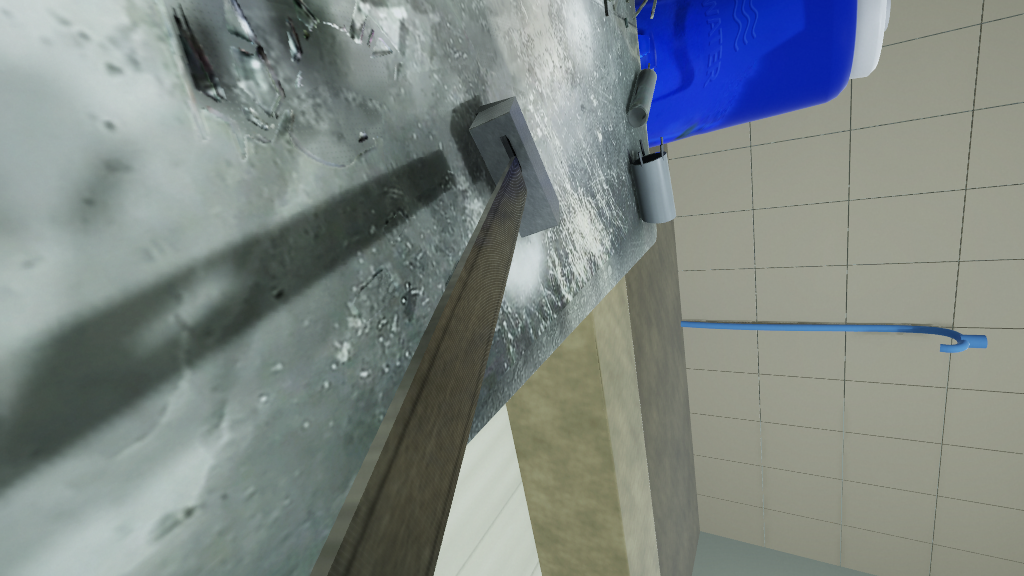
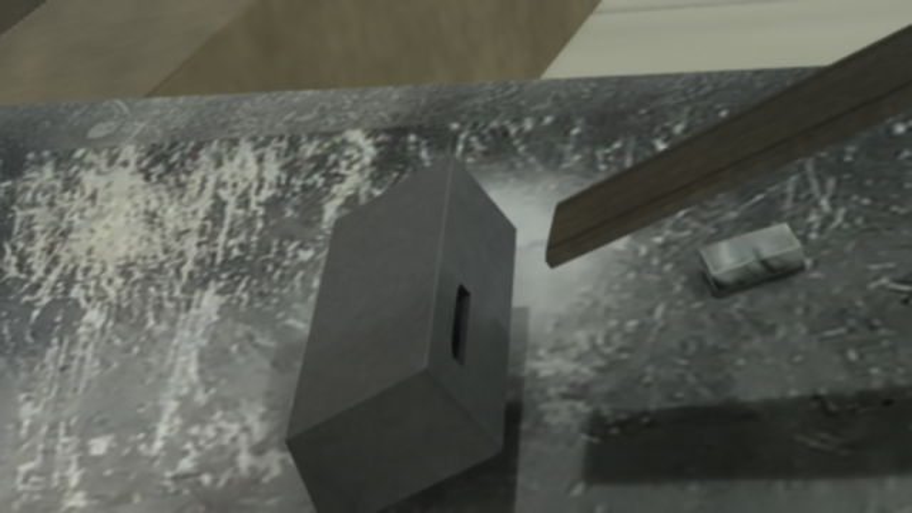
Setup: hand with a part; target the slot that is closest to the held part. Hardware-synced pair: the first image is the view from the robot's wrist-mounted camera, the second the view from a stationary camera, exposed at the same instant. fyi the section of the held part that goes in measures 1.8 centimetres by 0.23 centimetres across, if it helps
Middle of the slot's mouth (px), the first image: (511, 155)
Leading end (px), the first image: (520, 175)
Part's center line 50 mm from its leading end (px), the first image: (503, 225)
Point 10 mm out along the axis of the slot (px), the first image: (509, 162)
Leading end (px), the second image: (553, 234)
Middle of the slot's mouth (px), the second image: (460, 323)
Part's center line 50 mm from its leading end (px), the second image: (838, 95)
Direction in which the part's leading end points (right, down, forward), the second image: [-0.81, 0.40, 0.44]
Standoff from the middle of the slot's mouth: 21.6 mm
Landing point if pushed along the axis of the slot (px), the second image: (445, 291)
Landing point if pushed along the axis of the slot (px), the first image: (523, 157)
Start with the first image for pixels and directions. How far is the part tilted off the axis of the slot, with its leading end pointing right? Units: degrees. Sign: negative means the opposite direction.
2
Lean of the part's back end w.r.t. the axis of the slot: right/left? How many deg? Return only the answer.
Left, 2°
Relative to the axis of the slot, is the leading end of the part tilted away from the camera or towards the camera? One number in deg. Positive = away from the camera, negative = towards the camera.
2
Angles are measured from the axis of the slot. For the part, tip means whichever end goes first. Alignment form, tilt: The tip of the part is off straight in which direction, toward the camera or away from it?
The tip is off straight by 2° away from the camera.
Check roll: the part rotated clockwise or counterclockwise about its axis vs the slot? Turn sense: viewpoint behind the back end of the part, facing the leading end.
Clockwise
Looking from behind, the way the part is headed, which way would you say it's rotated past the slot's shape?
Clockwise.
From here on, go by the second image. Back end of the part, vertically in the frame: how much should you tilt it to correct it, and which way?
2°, up
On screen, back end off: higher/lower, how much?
Lower, 2°
